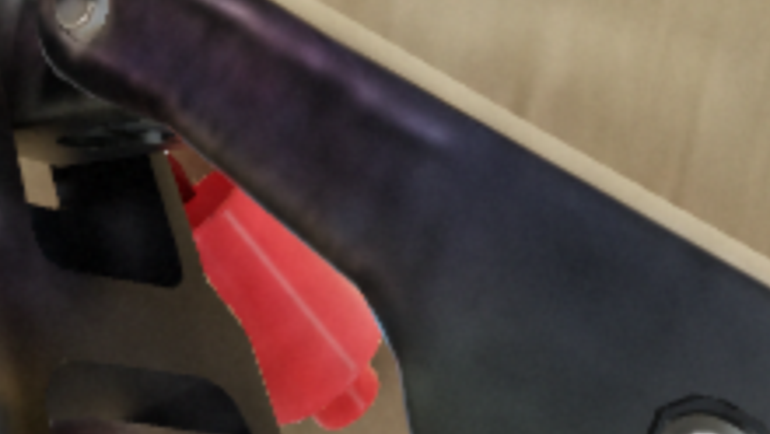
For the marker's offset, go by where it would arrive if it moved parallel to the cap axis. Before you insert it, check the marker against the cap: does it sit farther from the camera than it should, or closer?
Farther
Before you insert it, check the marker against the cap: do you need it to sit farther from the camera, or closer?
Closer
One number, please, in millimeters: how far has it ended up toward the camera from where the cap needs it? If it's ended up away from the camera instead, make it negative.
-2.5 mm
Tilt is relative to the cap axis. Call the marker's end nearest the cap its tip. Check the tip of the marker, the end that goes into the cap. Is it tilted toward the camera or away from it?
Away from it
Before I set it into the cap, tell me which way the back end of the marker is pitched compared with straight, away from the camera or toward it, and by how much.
Toward the camera by 9°
